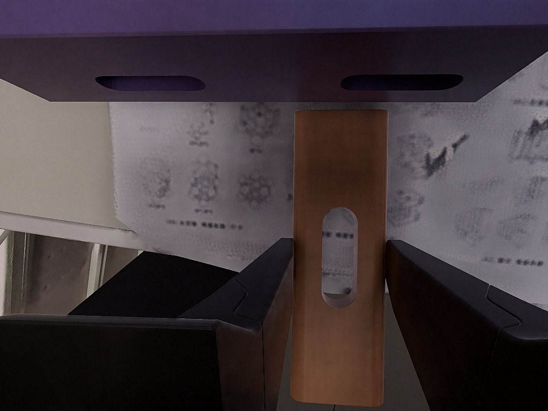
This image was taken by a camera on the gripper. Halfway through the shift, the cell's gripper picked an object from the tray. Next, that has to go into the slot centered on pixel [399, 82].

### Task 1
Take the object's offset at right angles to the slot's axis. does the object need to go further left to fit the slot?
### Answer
no
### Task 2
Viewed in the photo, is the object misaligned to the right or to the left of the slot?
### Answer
Left
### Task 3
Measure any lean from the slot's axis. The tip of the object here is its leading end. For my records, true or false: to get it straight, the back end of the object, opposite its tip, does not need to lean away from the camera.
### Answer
True
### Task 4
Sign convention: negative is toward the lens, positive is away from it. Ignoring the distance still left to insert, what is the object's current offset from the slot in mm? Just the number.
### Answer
18.2
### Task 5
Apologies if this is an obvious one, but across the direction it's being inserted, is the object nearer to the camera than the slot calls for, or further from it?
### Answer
further
